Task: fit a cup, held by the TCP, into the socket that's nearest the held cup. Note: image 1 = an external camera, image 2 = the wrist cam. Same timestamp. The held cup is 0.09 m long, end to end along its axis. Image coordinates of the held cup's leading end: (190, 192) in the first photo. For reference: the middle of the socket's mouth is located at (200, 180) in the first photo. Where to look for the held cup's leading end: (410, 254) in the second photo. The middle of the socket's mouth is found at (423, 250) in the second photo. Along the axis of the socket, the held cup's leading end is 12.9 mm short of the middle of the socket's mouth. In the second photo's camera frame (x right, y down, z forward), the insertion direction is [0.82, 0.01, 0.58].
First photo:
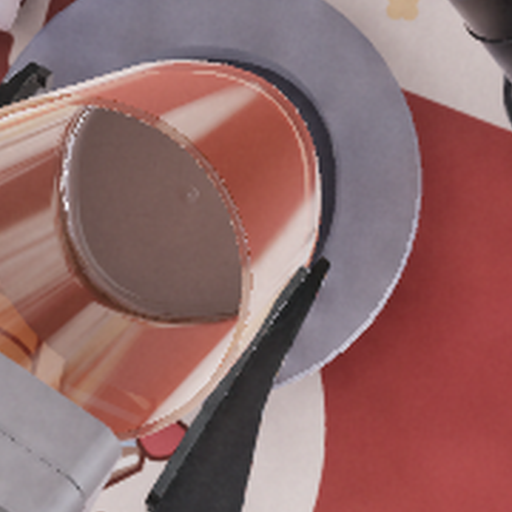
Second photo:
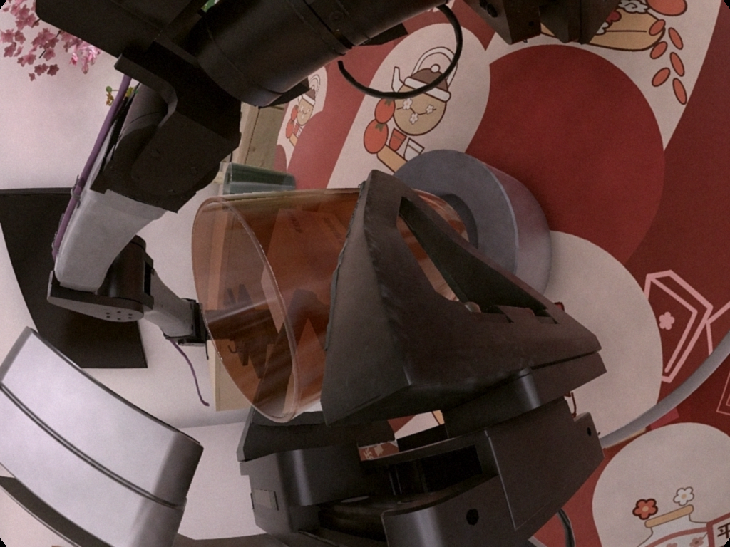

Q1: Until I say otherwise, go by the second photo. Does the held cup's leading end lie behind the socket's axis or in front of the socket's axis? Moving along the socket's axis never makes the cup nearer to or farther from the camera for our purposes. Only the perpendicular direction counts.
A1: in front
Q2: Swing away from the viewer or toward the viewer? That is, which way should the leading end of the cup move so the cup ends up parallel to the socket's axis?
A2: toward
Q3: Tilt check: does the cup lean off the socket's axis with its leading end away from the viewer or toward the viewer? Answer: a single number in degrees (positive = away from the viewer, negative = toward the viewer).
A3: 12
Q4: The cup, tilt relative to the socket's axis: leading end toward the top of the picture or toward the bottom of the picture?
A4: up
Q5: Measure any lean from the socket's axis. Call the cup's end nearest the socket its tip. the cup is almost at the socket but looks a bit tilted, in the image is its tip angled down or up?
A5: its tip is angled up.
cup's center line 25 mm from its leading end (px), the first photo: (162, 211)
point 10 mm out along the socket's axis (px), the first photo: (197, 176)
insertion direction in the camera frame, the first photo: [-0.07, 0.10, 0.99]
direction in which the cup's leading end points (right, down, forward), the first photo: [0.10, -0.16, 0.98]
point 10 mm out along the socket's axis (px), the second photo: (409, 249)
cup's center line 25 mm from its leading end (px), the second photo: (375, 265)
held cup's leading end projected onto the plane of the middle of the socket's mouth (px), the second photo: (428, 255)
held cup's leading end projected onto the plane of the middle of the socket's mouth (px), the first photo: (194, 197)
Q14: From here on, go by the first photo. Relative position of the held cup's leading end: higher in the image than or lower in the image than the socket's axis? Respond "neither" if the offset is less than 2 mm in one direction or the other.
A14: lower
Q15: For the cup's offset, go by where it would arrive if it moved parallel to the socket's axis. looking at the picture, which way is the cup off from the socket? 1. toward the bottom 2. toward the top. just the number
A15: 1
